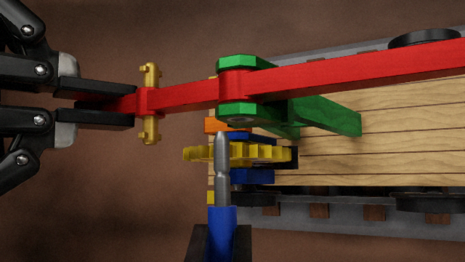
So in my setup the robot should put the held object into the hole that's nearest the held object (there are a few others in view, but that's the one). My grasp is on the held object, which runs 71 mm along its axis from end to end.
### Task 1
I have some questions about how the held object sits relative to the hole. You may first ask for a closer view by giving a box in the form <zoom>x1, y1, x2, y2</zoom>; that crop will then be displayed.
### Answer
<zoom>150, 70, 280, 200</zoom>
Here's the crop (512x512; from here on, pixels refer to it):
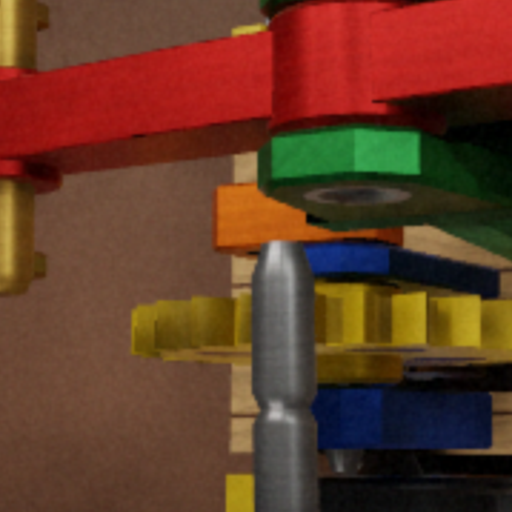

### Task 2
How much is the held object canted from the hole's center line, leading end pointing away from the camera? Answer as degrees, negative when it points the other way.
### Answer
-1

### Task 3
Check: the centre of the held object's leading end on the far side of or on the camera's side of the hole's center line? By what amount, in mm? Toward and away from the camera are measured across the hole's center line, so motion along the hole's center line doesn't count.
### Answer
2 mm to the camera's side

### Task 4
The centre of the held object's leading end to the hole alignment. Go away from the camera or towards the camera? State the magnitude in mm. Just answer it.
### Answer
2 mm away

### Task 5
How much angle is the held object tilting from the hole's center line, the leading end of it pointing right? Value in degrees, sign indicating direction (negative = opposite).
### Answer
-1

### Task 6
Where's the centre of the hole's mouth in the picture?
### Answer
(357, 194)

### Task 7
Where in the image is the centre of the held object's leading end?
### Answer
(282, 243)

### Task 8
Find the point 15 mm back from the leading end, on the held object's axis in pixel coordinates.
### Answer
(284, 380)

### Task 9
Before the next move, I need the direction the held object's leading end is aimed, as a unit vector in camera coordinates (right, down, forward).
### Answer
[-0.02, -0.99, 0.12]

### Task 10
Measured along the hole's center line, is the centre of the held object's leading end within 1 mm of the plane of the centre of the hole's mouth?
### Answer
No

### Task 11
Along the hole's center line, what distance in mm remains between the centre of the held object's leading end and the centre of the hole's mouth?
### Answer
6 mm

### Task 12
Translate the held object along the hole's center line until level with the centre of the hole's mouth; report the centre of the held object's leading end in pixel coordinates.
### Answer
(282, 191)

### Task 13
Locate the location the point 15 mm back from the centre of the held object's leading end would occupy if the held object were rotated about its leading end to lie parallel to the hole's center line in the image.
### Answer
(281, 380)

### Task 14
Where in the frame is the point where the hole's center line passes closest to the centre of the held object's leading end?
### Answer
(357, 245)
